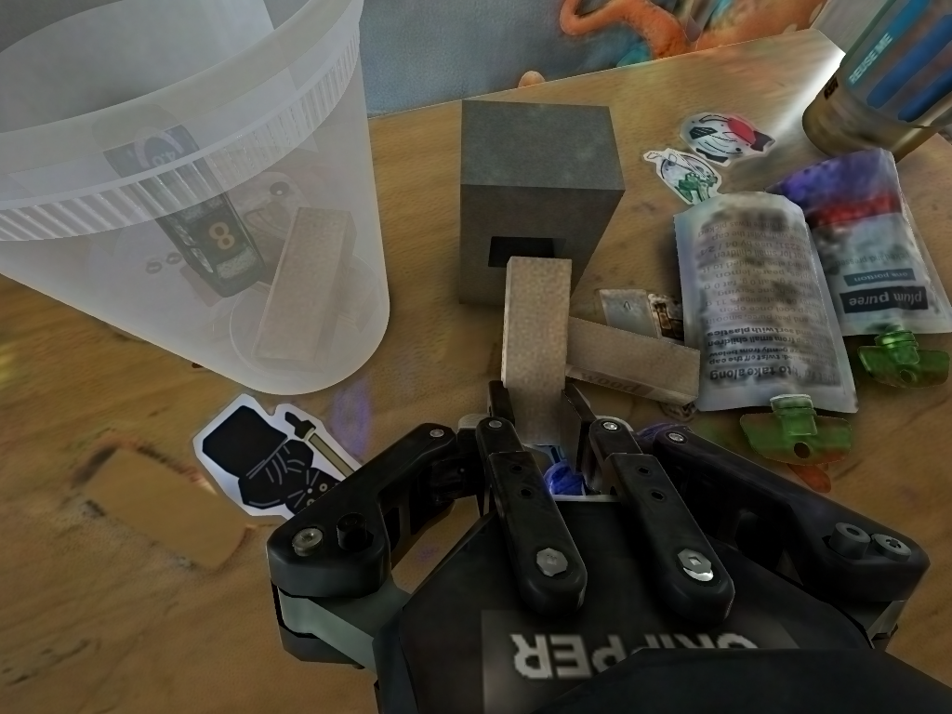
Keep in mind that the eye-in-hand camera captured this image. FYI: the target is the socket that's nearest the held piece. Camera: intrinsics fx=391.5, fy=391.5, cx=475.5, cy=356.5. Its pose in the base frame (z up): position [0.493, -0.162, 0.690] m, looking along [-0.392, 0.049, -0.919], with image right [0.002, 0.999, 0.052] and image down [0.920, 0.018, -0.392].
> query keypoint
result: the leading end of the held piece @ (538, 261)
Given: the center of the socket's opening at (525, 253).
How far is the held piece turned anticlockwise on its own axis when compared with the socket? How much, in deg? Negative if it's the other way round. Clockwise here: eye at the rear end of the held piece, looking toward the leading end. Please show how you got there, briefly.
Across its leading end, its midline runs from (508, 259) to (567, 262)
Matched to the socket, that would run from (508, 259) to (567, 262)
So it's rolled about 0°
So: 0
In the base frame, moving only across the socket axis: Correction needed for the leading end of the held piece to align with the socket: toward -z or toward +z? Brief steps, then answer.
Move to the right ≈ -5.1 mm, along [0.00, 0.97, 0.22]
Move further from the camera ≈ 0.2 mm, along [0.00, 0.22, -0.97]
z: -5.1 × 0.22 + 0.2 × -0.97 = -1.3 mm
So: -z
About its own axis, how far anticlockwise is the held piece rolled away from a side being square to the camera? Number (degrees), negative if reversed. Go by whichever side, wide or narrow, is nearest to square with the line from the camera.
-10
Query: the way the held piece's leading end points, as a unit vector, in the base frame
[-0.90, 0.03, 0.43]
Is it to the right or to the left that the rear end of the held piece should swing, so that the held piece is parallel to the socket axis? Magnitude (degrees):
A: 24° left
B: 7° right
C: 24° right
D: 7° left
B
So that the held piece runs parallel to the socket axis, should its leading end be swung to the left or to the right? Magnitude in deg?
Left, 7°
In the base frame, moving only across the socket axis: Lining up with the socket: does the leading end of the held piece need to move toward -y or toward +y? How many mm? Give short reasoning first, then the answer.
Move to the right ≈ -5.1 mm, along [0.00, 0.97, 0.22]
Move further from the camera ≈ 0.2 mm, along [0.00, 0.22, -0.97]
y: -5.1 × 0.97 + 0.2 × 0.22 = -4.9 mm
So: -y, 4.9 mm
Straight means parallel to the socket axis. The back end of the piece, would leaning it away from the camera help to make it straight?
No
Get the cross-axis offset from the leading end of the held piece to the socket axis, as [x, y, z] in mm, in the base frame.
[0.0, -4.9, -1.3]
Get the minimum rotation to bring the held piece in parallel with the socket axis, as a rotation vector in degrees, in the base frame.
[0, -25, 2]
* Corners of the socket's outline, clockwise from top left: (491, 236), (567, 238), (555, 268), (487, 267)
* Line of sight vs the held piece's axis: 78°
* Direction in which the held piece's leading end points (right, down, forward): [0.05, -1.00, -0.04]
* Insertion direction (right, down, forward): [0.00, -0.92, 0.39]
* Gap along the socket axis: 4.7 mm
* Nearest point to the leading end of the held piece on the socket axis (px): (525, 262)
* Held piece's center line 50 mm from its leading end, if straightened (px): (547, 373)
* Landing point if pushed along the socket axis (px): (537, 251)
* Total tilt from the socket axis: 25°
